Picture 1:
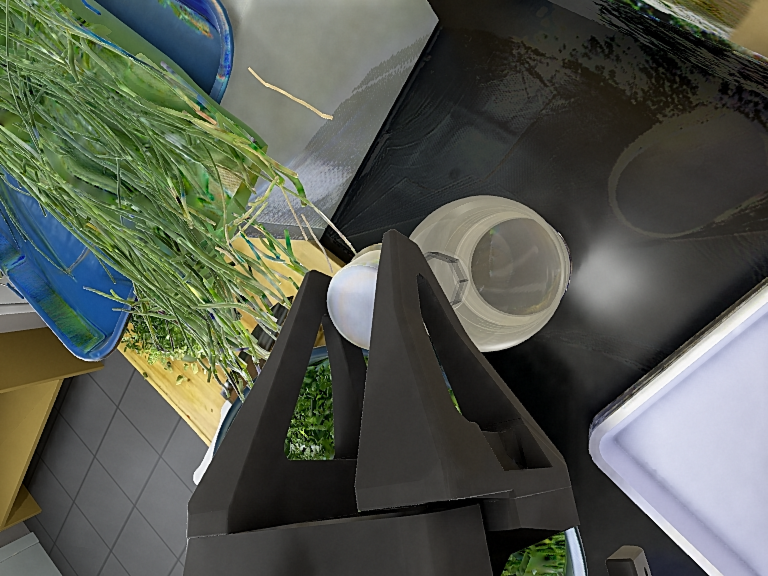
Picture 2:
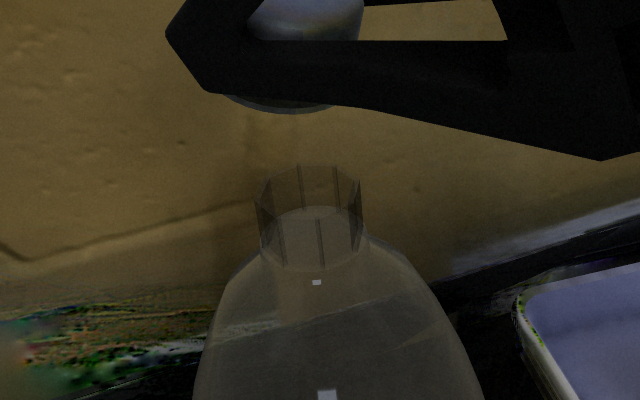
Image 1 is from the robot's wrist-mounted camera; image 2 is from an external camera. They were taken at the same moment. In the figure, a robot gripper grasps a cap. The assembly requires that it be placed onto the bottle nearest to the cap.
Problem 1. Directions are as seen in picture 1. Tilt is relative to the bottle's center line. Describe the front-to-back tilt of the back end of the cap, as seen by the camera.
Leaning away from the camera

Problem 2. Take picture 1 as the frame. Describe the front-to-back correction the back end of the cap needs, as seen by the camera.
Leaning toward the camera

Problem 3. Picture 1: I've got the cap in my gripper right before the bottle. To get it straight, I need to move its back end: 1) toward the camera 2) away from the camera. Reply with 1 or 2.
1

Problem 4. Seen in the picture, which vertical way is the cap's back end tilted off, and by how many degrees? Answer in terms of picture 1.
Down, 16°

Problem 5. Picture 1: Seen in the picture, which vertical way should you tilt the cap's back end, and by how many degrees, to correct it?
Up, 16°

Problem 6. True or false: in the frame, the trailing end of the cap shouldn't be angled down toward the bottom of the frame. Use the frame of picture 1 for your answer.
True

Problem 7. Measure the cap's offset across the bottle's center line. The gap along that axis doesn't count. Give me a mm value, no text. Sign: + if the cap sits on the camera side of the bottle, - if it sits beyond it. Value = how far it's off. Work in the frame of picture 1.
-3.4

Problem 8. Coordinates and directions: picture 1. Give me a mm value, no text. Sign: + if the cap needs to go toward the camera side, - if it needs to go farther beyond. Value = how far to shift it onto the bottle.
3.4

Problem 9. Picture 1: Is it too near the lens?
No
